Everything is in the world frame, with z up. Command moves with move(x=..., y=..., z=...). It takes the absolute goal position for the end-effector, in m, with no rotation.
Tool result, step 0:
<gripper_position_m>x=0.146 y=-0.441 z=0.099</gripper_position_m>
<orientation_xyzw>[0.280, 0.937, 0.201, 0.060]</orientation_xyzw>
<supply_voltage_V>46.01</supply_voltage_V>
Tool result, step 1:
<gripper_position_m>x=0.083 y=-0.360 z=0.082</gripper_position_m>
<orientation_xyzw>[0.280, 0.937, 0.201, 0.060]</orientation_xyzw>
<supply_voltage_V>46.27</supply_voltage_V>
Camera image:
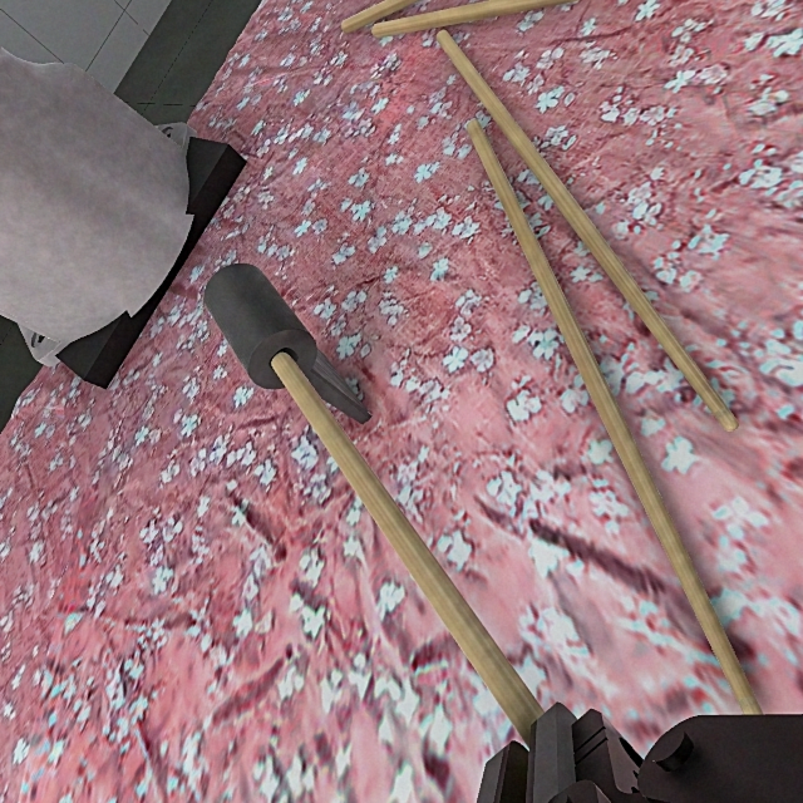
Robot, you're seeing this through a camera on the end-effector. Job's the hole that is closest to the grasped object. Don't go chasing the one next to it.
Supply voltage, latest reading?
46.27 V

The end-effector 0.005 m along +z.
move(x=0.083, y=-0.360, z=0.087)

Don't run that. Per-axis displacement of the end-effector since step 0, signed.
x=-0.063 y=0.081 z=-0.017
